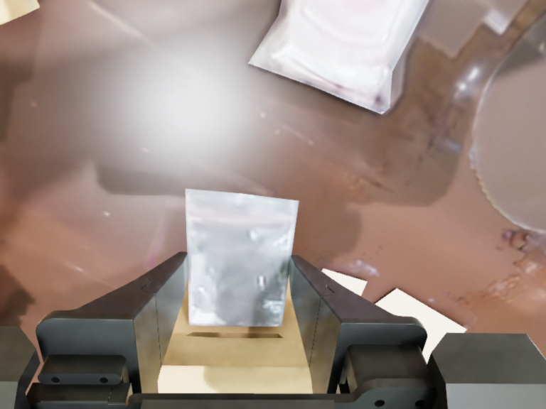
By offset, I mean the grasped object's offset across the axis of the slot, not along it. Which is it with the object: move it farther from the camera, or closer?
Move it closer to the camera, 3.1 mm.

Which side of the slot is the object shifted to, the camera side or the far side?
The far side, 3.1 mm.

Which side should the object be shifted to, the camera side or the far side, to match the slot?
The camera side, 3.1 mm.
